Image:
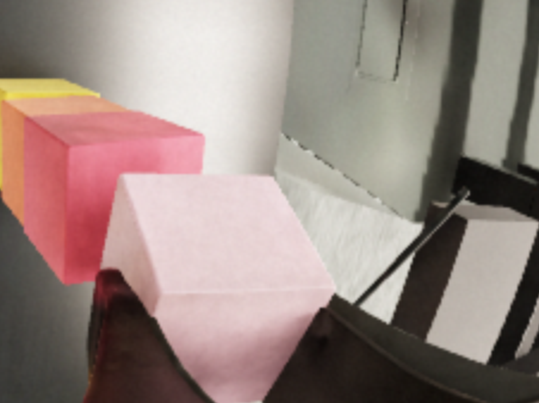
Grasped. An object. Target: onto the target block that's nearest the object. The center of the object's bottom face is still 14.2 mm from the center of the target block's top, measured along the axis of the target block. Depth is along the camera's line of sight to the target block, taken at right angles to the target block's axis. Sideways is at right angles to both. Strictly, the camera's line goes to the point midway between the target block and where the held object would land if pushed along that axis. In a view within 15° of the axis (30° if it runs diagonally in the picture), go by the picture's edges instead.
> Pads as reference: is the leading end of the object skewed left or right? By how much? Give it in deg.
0 deg
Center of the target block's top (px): (137, 210)
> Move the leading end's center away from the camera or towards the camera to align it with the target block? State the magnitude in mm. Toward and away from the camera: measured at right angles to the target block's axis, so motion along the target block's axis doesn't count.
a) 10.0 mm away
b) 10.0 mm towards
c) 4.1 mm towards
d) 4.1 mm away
c
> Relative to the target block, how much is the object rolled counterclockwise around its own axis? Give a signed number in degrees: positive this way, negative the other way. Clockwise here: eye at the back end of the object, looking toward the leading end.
0
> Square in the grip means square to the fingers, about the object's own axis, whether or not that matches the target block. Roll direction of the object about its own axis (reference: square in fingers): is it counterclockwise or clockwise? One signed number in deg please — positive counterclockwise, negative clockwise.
0
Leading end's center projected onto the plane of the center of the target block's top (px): (151, 214)
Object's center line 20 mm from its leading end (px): (206, 303)
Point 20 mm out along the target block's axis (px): (179, 243)
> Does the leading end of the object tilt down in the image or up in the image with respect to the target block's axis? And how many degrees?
22 deg up
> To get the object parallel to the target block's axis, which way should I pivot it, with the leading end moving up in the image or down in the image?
Down
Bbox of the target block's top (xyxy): [61, 133, 207, 288]
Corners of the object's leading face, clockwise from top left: (118, 170), (273, 174), (228, 290), (93, 293)
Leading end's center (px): (181, 237)
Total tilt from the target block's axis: 22 deg
